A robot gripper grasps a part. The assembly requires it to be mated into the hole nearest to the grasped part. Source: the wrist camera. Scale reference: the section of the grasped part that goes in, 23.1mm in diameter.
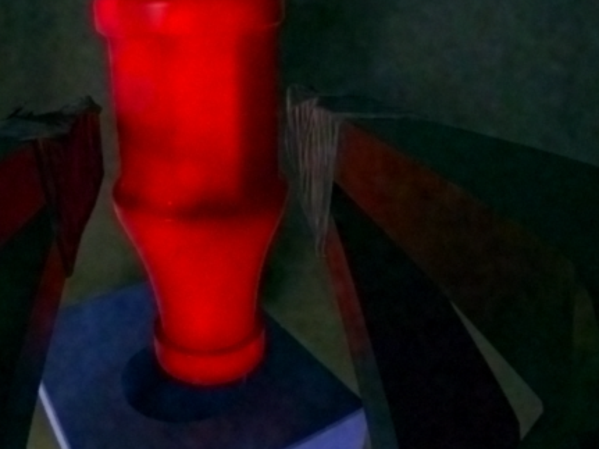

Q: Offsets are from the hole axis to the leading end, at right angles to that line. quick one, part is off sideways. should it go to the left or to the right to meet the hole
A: to the left
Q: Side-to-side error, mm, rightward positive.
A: 6.4 mm
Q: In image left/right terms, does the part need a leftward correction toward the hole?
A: Yes
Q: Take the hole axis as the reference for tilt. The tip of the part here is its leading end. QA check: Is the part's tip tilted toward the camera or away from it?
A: The tip is tilted 2.7° toward the camera.
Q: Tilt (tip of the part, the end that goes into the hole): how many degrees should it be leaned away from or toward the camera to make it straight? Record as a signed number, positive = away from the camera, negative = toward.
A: 2.7°
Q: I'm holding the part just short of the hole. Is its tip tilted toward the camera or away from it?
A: Toward the camera.
